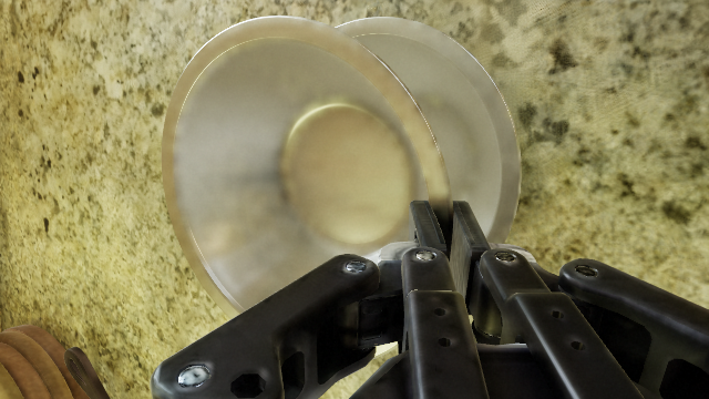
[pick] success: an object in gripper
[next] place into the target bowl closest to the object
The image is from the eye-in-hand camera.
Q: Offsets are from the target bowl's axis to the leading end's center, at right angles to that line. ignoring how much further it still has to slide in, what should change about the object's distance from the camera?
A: make it closer
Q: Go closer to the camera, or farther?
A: Closer.
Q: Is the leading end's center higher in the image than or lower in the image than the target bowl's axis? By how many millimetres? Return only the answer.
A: 0.6 mm lower
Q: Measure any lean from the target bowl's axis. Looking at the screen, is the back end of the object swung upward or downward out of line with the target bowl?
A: downward
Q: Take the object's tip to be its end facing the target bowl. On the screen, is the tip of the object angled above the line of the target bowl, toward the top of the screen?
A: Yes
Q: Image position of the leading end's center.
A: (345, 178)
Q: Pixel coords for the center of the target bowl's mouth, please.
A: (369, 170)
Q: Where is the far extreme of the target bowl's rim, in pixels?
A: (273, 194)
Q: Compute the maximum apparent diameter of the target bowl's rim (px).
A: 265
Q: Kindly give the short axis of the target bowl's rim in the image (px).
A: 231
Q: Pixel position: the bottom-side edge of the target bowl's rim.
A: (400, 297)
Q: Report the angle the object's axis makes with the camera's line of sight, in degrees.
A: 34
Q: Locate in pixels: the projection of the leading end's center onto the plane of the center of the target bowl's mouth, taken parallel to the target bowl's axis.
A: (354, 175)
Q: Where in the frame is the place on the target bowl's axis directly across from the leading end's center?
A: (360, 173)
